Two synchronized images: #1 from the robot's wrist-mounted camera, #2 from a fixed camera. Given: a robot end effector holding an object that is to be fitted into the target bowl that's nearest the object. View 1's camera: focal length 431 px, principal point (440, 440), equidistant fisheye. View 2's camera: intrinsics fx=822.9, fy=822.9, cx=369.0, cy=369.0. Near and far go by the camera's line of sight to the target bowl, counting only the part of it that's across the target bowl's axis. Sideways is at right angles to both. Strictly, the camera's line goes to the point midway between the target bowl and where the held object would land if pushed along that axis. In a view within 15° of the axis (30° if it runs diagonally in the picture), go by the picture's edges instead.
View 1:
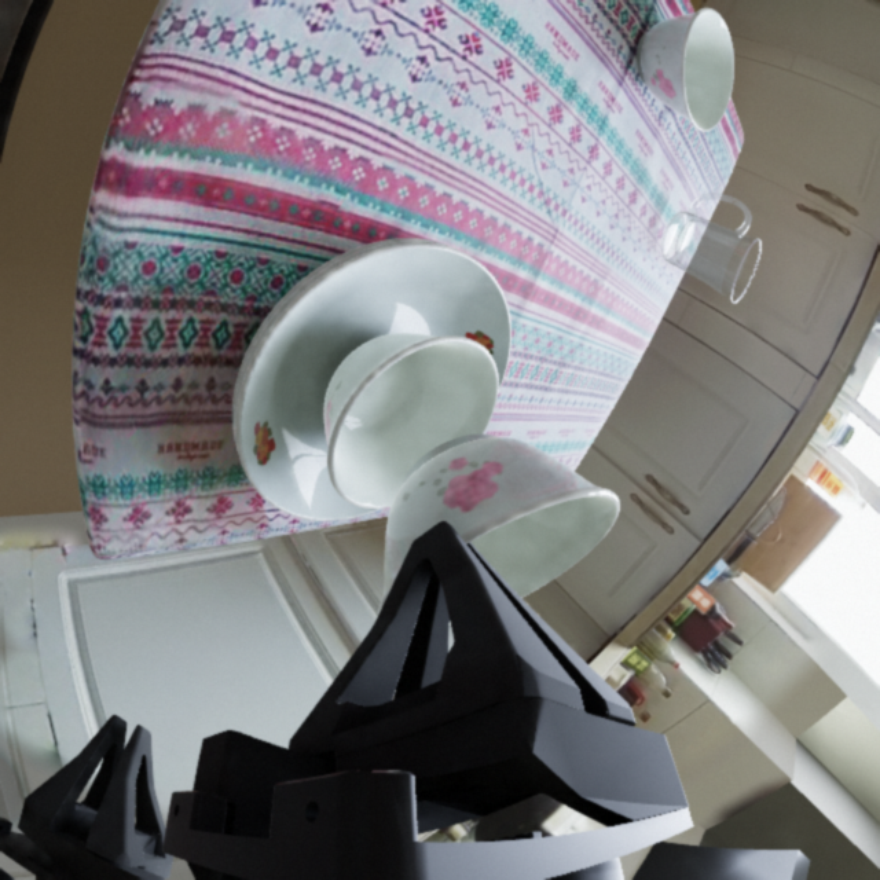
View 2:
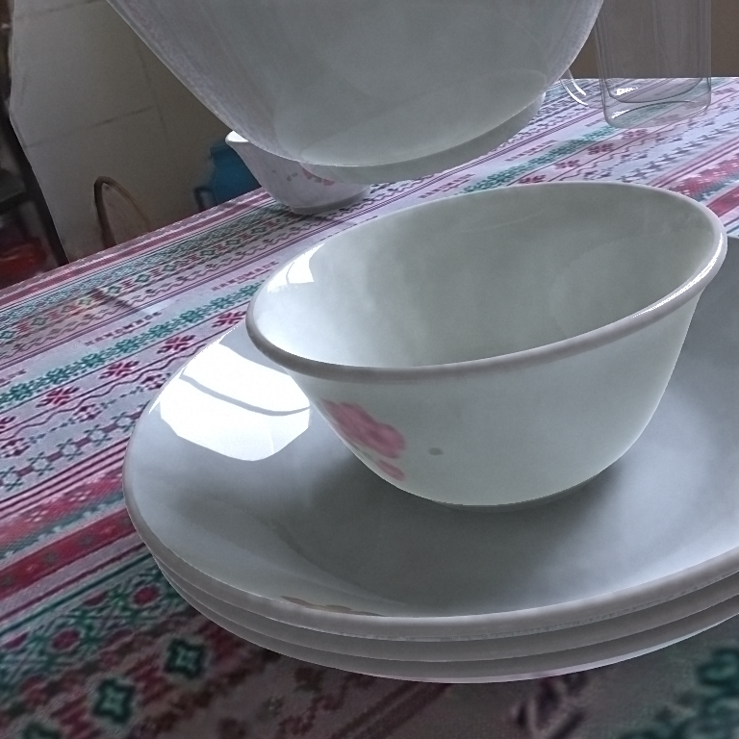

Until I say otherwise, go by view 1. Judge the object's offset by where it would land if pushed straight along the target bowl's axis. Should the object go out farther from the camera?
Yes
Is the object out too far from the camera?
No
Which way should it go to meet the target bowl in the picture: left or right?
Right
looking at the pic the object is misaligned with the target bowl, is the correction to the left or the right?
to the right
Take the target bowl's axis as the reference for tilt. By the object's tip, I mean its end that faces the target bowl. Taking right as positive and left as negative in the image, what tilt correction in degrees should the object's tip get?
-15°
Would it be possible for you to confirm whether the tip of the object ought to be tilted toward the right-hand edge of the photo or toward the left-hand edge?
It ought to be tilted toward the left-hand edge.
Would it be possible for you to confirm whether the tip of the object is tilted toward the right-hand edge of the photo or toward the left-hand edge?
It is tilted toward the right-hand edge.
